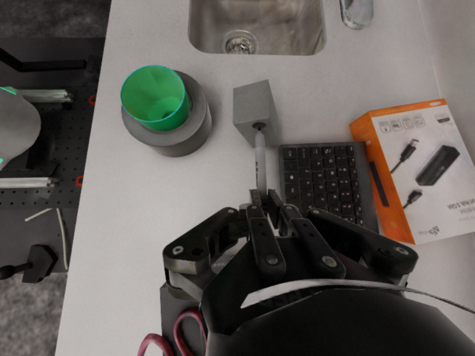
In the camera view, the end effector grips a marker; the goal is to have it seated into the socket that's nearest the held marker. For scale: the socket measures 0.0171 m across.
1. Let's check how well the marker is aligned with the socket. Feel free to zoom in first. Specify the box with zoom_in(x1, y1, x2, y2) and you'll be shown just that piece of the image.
zoom_in(220, 70, 320, 170)
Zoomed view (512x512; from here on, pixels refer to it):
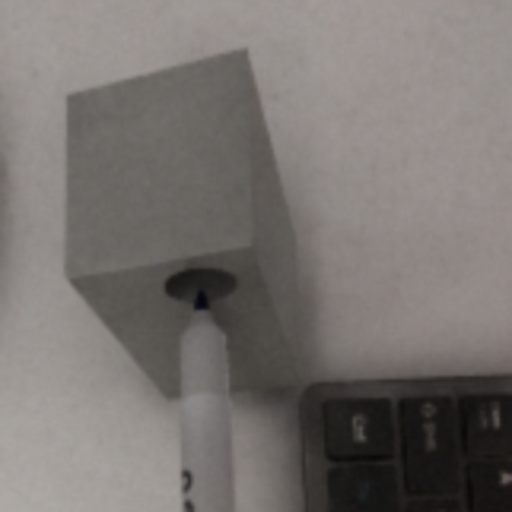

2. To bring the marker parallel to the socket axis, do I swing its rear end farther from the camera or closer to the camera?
farther

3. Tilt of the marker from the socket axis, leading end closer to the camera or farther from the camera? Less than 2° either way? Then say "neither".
farther

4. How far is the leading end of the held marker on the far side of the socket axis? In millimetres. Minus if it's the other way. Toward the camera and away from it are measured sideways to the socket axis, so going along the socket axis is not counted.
-0.3

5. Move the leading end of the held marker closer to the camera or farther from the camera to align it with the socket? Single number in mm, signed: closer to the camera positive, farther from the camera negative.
-0.3

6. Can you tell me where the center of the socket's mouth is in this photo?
(200, 286)

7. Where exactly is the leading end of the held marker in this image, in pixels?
(200, 289)

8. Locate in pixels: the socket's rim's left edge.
(163, 288)

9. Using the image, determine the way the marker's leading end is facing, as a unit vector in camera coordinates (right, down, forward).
[0.00, -0.96, 0.28]

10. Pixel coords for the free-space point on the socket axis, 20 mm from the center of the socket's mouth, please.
(201, 366)

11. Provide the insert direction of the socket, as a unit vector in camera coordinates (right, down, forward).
[0.01, -0.99, 0.17]

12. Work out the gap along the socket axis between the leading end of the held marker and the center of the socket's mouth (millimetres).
1.0 mm

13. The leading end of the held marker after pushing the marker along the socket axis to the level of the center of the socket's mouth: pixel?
(200, 285)
